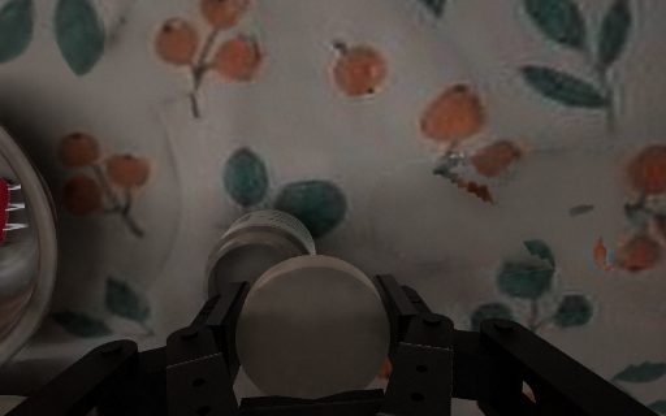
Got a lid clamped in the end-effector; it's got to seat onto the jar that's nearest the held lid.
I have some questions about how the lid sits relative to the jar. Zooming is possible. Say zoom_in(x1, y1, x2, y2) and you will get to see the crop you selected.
zoom_in(100, 36, 480, 416)
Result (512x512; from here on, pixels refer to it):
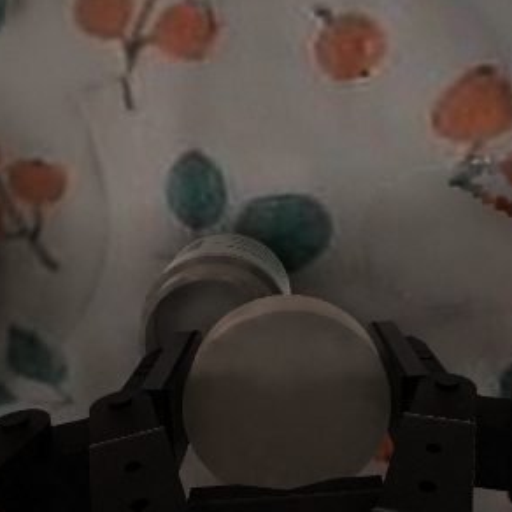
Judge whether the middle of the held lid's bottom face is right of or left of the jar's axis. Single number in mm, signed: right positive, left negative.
23.0
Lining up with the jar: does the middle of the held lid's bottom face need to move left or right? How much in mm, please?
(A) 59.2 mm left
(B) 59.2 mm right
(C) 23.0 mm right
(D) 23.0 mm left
D
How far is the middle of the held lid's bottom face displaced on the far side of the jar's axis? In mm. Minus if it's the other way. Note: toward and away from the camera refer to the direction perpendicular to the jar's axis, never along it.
0.6
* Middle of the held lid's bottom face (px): [287, 386]
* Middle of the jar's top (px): [211, 342]
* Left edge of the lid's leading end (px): [191, 373]
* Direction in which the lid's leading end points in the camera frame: [-0.05, -0.20, 0.98]
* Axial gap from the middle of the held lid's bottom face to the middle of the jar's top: 19.5 mm
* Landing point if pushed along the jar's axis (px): [287, 354]
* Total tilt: 0°
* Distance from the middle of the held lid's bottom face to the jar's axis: 23.0 mm
